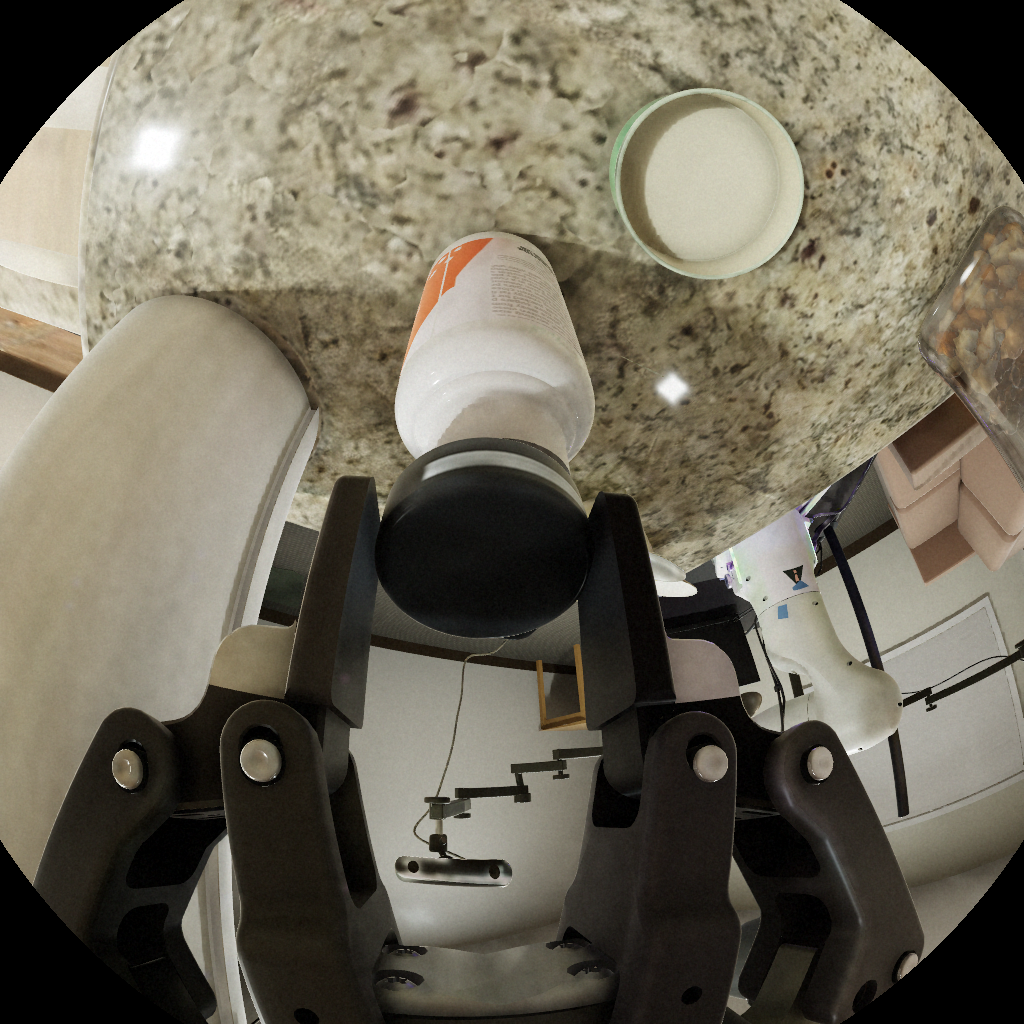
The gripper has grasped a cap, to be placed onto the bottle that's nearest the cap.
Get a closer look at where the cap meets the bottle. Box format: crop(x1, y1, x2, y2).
crop(340, 390, 630, 680)
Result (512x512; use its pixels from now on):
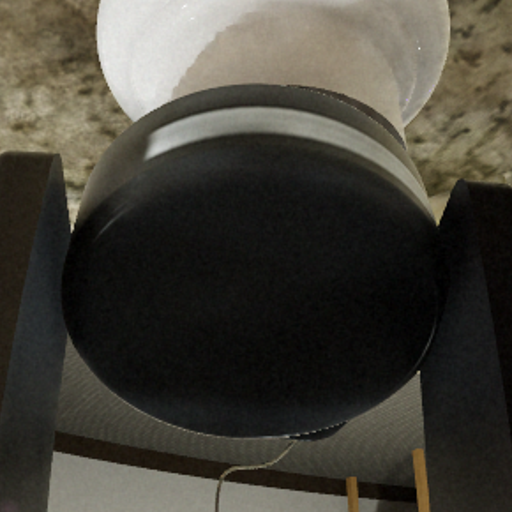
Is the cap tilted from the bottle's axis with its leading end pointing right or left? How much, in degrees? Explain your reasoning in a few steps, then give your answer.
Leading end at (254,240)
10 mm back along its center line: (256,299)
If it were straight, that would be at (255,317)
The difference has a component of 1.5 px right
At about 9.48 px/mm, that's 1.5 / 9.48 = 0.2 mm
Its rear end leans asin(0.2 / 10) = 1° that way, so its leading end points left
Final answer: left, 1 deg
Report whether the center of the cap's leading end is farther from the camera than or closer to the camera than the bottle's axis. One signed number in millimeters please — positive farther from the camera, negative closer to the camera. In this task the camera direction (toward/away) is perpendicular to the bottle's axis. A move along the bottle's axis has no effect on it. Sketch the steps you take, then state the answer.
Leading end at (254,240), bottle at (278,179)
Gap along the axis ≈ 8.3 mm
Pushed straight on, it lands at (253,183)
Its miss has a component of 3.2 px farther from the camera
Scale that way ≈ 5.14 px/mm
Offset = 3.2 / 5.14 = 0.6 mm
Final answer: +0.6
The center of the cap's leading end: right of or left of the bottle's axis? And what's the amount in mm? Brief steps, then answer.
Leading end at (254,240), bottle at (278,179)
Gap along the axis ≈ 8.3 mm
Pushed straight on, it lands at (253,183)
Its miss has a component of 24.8 px left
Scale that way ≈ 8.29 px/mm
Offset = 24.8 / 8.29 = 3.0 mm
Final answer: left, 3.0 mm
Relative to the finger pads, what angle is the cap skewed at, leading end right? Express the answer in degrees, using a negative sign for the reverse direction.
0
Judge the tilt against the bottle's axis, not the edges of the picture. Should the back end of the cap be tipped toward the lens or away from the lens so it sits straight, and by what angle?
Away from the lens, 18°
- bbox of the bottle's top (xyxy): [147, 85, 408, 250]
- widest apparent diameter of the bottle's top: 262 px
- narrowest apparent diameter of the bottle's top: 165 px
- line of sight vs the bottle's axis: 52 deg
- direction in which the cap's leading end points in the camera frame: [-0.07, -0.59, 0.80]
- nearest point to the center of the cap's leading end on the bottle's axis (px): (280,236)
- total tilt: 18 deg
